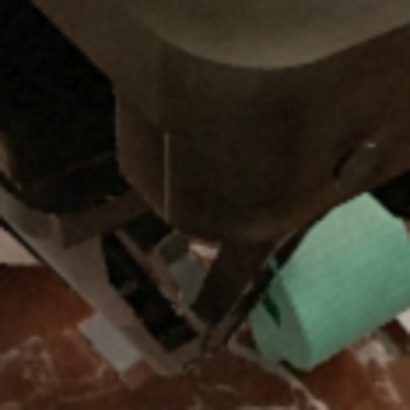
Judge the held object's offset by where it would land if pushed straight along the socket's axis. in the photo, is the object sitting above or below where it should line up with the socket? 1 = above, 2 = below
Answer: 1

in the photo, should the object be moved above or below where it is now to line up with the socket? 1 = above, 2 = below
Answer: 2

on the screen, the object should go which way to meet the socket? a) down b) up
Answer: a

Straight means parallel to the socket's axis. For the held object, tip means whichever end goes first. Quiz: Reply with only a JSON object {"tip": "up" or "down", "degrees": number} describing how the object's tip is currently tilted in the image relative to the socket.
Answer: {"tip": "up", "degrees": 7.5}
